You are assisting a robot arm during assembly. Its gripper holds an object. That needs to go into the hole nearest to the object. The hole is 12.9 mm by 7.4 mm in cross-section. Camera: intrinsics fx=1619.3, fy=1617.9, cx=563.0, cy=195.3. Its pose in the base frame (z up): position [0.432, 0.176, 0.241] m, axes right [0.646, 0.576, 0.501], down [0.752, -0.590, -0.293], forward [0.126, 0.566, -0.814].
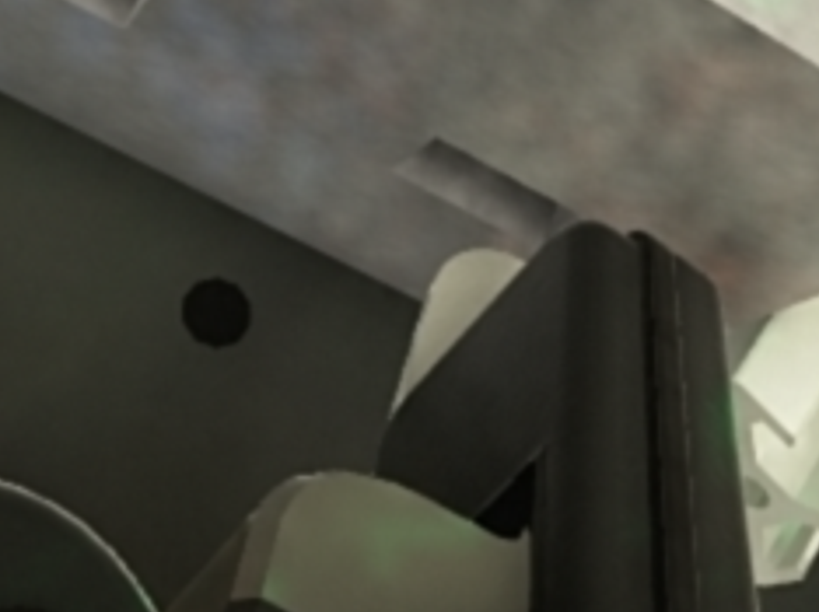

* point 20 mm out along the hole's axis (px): (403, 460)
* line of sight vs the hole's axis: 63°
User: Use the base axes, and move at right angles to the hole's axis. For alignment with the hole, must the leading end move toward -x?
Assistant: yes
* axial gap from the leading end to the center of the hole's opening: 4.7 mm
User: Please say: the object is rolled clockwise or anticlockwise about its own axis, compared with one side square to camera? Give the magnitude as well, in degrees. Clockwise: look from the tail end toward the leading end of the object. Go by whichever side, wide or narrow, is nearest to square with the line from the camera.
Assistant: clockwise, 9°
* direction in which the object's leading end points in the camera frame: [0.19, -0.78, 0.60]
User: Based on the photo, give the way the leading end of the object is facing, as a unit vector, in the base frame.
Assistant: [-0.38, 0.91, -0.16]
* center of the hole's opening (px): (492, 196)
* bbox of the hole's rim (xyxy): [390, 137, 595, 251]
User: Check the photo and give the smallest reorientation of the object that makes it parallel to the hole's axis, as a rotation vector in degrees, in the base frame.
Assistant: [9, 4, 1]
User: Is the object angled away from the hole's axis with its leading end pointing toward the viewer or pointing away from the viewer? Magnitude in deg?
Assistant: away, 9°
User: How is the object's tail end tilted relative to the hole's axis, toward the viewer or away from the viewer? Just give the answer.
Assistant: toward
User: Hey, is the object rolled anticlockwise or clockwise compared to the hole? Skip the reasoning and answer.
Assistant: anticlockwise
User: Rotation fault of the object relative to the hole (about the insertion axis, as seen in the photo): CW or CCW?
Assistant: CCW
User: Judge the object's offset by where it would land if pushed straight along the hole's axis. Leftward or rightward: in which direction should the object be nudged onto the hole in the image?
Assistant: Leftward
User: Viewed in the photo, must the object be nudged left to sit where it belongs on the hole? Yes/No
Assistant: Yes
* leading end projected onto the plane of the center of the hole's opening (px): (521, 206)
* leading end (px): (502, 265)
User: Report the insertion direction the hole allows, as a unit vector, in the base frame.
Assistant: [-0.41, 0.91, 0.00]
